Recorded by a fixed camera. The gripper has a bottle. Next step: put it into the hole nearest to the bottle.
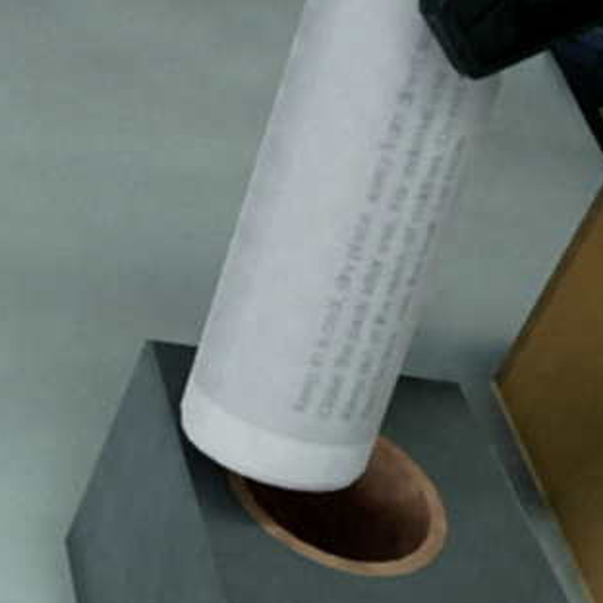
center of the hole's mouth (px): (336, 486)
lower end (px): (269, 448)
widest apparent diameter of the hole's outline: 207 px
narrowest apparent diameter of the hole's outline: 123 px
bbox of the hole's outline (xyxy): [240, 416, 431, 563]
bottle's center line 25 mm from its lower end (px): (322, 288)
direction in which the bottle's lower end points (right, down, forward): [-0.29, 0.91, 0.30]
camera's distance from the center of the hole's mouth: 23.1 cm
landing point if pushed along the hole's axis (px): (256, 474)

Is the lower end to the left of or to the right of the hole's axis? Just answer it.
left

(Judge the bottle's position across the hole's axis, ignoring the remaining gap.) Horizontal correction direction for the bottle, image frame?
right

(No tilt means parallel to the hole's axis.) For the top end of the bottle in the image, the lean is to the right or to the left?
left

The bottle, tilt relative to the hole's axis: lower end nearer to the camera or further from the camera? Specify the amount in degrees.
13 degrees nearer

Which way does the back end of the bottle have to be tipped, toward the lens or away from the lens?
Toward the lens

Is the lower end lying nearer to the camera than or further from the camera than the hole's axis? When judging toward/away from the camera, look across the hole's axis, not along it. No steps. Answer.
nearer
